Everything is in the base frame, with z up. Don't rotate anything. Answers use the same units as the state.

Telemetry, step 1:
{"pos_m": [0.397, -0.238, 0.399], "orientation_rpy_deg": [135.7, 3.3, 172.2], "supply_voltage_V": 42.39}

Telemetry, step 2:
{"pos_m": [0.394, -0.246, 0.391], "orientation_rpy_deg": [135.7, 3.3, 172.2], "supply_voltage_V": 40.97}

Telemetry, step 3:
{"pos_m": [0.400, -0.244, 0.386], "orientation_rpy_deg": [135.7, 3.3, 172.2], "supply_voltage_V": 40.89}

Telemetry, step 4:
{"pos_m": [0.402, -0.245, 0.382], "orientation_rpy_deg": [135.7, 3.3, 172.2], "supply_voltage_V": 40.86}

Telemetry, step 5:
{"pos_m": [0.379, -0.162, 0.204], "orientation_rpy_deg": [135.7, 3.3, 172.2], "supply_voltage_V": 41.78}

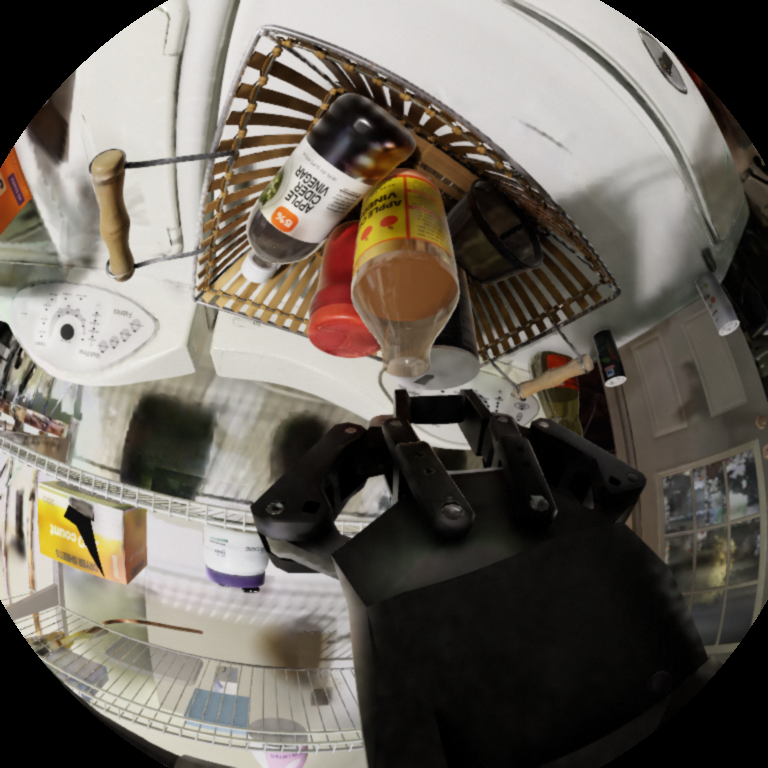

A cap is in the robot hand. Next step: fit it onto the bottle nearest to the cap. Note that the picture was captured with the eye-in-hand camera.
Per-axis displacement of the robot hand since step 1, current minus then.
[-0.018, 0.076, -0.195]
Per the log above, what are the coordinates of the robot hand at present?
[0.379, -0.162, 0.204]
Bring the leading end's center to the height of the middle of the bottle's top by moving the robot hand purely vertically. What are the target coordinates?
[0.379, -0.162, 0.188]
